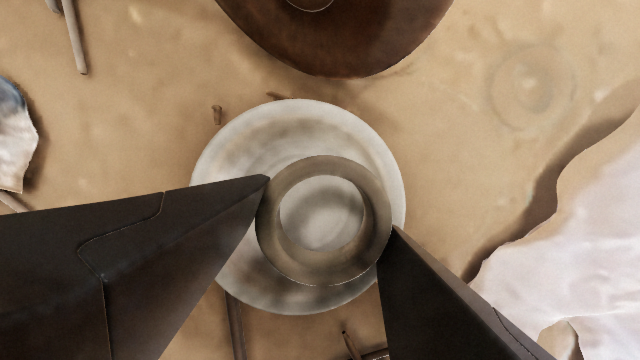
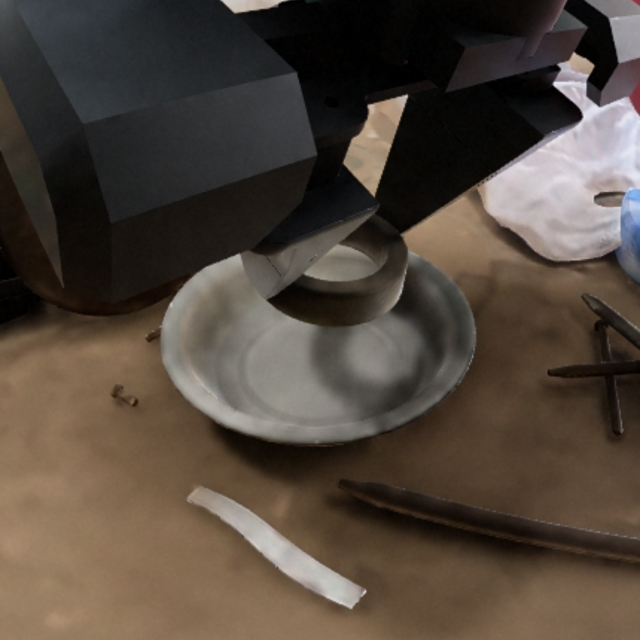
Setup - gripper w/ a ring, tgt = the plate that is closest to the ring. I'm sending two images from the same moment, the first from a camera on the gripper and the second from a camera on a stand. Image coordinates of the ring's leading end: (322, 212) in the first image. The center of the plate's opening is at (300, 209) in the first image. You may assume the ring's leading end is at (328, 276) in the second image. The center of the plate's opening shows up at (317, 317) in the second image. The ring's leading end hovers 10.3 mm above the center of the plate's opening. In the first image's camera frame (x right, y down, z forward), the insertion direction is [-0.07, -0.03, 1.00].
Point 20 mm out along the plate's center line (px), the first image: (298, 219)
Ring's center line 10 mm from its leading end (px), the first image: (324, 221)
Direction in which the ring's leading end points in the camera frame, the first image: [-0.06, -0.16, 0.98]
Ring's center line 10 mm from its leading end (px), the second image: (331, 252)
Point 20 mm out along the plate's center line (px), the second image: (315, 268)
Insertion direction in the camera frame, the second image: [0.05, 0.86, 0.50]
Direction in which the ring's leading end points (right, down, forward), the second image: [-0.07, 0.83, 0.56]
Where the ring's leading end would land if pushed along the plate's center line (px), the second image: (329, 300)
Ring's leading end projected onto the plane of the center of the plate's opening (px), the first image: (320, 207)

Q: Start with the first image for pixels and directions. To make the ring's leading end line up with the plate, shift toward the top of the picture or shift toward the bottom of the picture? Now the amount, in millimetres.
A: 0 mm

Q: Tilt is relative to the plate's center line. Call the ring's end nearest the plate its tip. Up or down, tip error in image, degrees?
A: Up 7°

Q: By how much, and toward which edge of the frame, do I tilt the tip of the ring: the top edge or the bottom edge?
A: 7° toward the bottom edge

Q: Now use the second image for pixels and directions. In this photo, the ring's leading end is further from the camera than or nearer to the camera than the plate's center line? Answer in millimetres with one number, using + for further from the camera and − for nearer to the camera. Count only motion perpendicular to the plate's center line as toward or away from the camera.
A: 9
